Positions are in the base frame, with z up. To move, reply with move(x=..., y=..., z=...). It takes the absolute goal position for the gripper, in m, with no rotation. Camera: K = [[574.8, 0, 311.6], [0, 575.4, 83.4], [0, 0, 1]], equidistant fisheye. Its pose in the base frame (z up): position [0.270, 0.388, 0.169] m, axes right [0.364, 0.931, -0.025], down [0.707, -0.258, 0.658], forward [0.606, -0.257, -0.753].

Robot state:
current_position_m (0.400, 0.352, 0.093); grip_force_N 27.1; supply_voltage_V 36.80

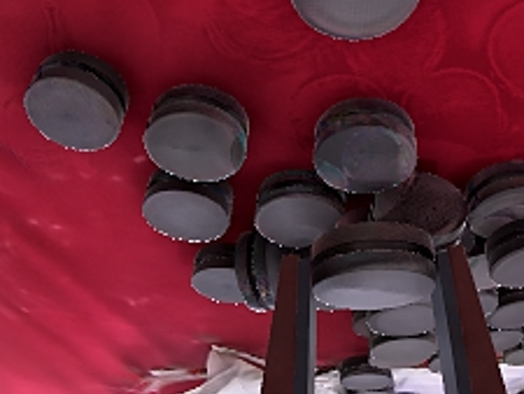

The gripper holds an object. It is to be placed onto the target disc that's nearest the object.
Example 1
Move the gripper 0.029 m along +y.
move(x=0.400, y=0.381, z=0.093)
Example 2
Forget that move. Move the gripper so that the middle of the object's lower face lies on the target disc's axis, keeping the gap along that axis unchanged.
move(x=0.405, y=0.350, z=0.093)
